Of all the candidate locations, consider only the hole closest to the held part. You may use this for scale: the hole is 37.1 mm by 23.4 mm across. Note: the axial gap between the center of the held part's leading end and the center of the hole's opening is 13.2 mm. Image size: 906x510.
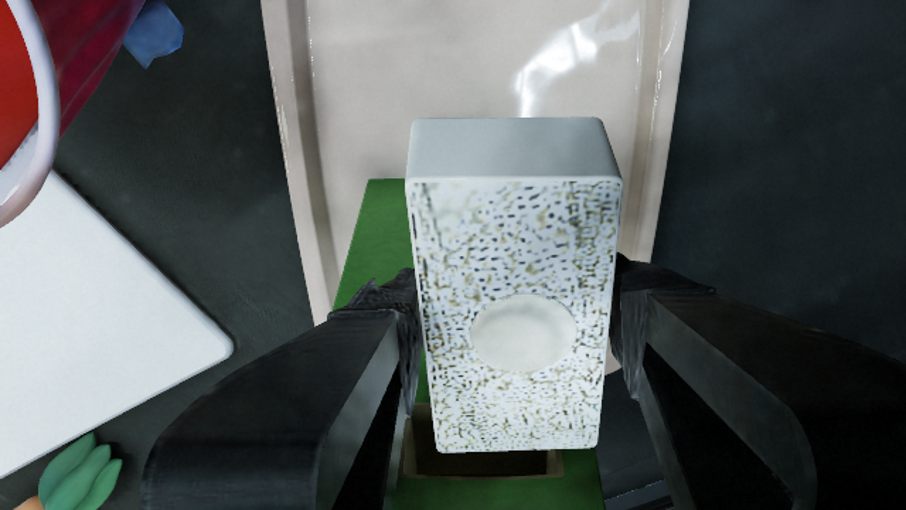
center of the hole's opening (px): (479, 438)
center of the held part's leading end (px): (513, 413)
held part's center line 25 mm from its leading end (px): (512, 338)
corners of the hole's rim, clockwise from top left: (410, 405), (550, 404), (558, 476), (402, 476)
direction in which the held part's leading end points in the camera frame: [0.06, 0.79, 0.62]
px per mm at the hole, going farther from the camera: 3.1
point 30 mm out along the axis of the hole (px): (477, 349)
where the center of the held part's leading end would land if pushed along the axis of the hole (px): (513, 451)
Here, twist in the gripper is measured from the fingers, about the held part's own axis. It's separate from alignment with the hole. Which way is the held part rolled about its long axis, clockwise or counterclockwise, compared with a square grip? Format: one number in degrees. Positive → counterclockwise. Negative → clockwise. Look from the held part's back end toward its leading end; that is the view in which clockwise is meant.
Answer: -1
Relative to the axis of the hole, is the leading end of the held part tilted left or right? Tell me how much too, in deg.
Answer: 1° right
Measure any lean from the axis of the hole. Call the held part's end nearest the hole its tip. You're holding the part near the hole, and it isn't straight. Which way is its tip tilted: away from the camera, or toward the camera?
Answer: away
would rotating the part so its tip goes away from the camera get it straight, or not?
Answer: no
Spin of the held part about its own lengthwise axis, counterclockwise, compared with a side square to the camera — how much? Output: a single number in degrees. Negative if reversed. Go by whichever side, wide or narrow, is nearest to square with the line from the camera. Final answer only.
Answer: 3
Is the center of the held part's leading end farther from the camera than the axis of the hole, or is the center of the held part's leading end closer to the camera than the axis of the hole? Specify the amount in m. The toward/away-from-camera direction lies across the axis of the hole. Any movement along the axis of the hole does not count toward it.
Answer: 0.0038 m closer
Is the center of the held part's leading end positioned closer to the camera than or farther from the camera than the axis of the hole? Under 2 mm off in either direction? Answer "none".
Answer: closer
